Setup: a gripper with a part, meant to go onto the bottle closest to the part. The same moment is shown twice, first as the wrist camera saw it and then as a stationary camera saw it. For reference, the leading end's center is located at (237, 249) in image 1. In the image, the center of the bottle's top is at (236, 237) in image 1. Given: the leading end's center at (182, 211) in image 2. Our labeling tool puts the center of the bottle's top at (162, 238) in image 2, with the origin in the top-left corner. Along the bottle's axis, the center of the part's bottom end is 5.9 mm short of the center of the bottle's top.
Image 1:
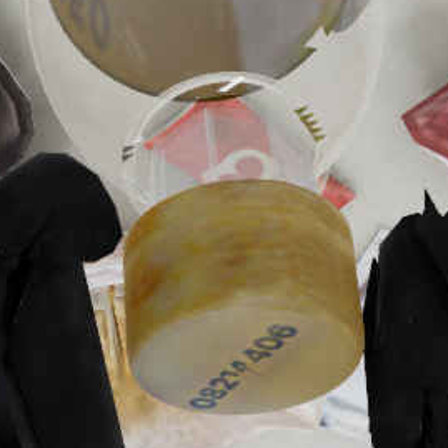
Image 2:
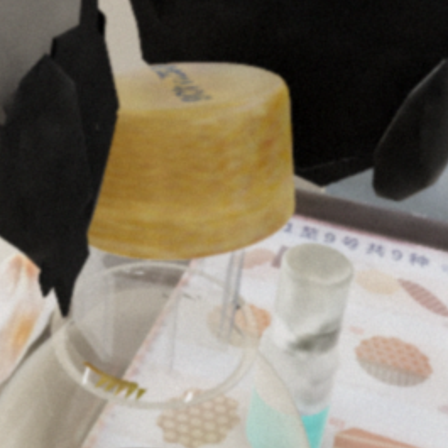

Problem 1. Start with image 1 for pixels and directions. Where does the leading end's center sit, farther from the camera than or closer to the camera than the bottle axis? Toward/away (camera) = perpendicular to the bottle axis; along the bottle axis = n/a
Closer
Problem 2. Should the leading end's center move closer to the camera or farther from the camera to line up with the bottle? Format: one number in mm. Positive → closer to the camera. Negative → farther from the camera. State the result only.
-3
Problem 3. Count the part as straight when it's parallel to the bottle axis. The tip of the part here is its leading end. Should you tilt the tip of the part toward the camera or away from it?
away
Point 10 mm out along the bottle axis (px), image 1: (242, 289)
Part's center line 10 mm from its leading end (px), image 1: (243, 316)
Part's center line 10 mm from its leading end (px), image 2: (177, 138)
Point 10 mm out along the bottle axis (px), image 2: (168, 175)
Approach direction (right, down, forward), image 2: [-0.09, 0.89, 0.46]
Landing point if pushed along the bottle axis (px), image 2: (179, 248)
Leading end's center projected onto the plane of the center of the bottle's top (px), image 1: (233, 220)
